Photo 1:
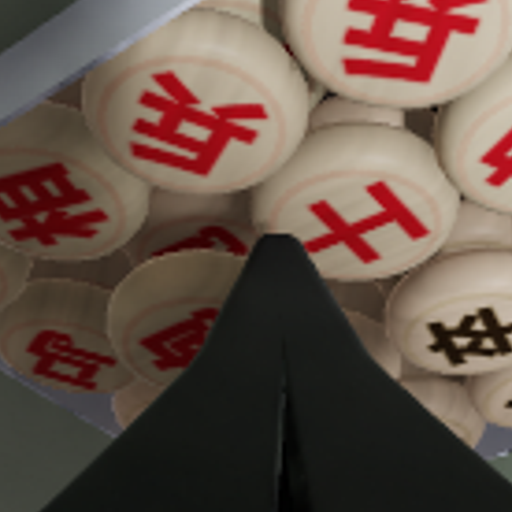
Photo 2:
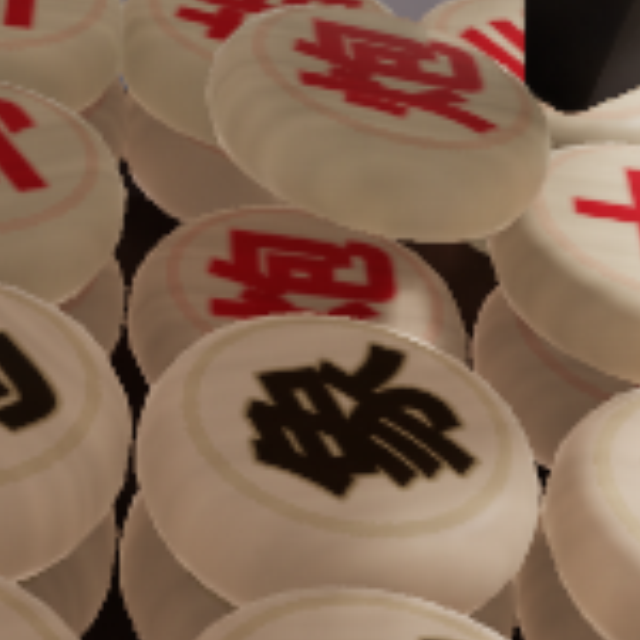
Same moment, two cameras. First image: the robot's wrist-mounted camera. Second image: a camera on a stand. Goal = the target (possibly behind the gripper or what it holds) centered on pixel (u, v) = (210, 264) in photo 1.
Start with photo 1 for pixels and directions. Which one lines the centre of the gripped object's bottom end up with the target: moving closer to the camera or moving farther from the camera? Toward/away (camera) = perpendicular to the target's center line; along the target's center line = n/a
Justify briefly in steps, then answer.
Photo 1: leading end at (208, 305), target at (210, 264)
Photo 2: leading end at (365, 163), target at (305, 286)
Let g be the gap along the axis, d the offset away from photo 1's camera, and s the offset to the right in photo 1
s ≈ 0.4 mm
In photo 1 it looks 5.7 mm out along the axis: 0.8 g + 0.6 d = 5.7
In photo 2 it looks 10.1 mm out along the axis: 0.83 g - 0.46 d - 0.32 s = 10.1
Solving: g = 10.1 mm, d = -4.0 mm
So: farther
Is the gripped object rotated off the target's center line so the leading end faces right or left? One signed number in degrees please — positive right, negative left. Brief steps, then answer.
Leading end at (208, 305)
10 mm back along its center line: (203, 362)
If it were straight, that would be at (201, 366)
The difference has a component of 1.9 px right
At about 7.73 px/mm, that's 1.9 / 7.73 = 0.2 mm
Its back end leans asin(0.2 / 10) = 1° that way, so its leading end points left
So: -1
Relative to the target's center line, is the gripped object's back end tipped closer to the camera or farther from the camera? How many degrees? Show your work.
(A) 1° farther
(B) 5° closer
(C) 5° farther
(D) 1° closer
If it were straight, the gripped object would be seen about 55° from end-on
It's seen about 50° from end-on
Its back end leans 55 - 50 = 5° closer to the camera, so its leading end points farther from the camera
So: B
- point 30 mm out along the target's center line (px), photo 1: (189, 444)
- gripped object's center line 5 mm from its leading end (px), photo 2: (382, 106)
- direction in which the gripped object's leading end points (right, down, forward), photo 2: [-0.23, 0.91, 0.34]
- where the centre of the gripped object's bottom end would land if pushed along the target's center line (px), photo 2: (342, 272)
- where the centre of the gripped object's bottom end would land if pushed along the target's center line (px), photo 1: (214, 248)
